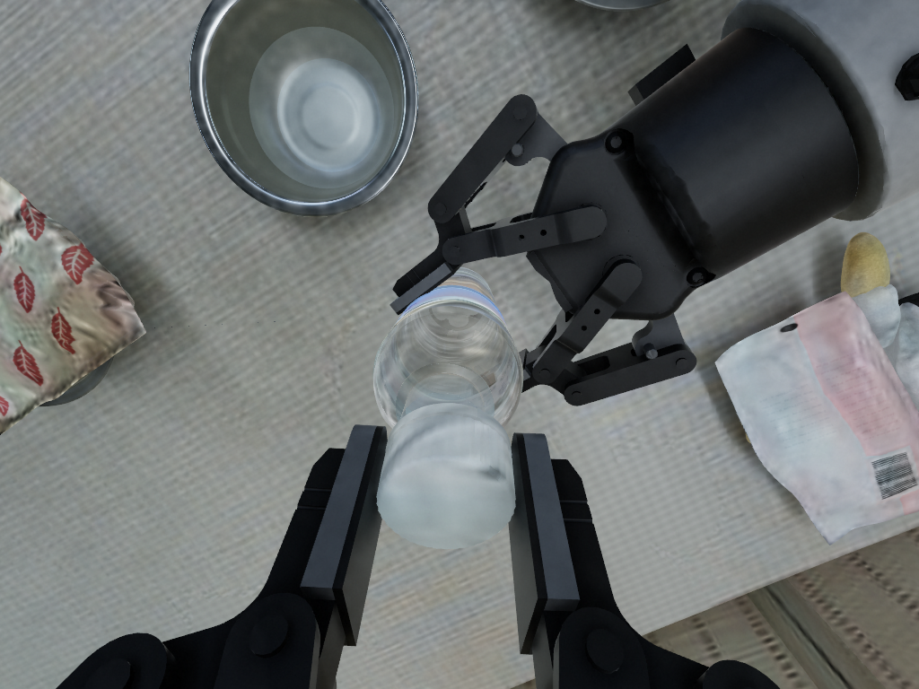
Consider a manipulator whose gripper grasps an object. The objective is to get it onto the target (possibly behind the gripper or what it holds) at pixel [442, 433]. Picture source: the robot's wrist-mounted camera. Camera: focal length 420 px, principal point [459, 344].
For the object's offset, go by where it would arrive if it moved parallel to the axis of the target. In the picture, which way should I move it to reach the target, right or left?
left
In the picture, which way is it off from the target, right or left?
right
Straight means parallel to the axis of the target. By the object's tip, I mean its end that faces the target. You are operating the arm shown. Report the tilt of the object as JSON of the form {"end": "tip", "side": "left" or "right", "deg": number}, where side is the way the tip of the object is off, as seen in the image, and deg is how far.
{"end": "tip", "side": "left", "deg": 2.0}
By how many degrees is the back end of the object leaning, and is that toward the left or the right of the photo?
2.0°, toward the right.
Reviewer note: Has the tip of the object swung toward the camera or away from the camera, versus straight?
The tip has swung 15.9° toward the camera.
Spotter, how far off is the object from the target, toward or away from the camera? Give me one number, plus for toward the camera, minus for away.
+3 mm
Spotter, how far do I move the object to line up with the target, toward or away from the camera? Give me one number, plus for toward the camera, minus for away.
-3 mm
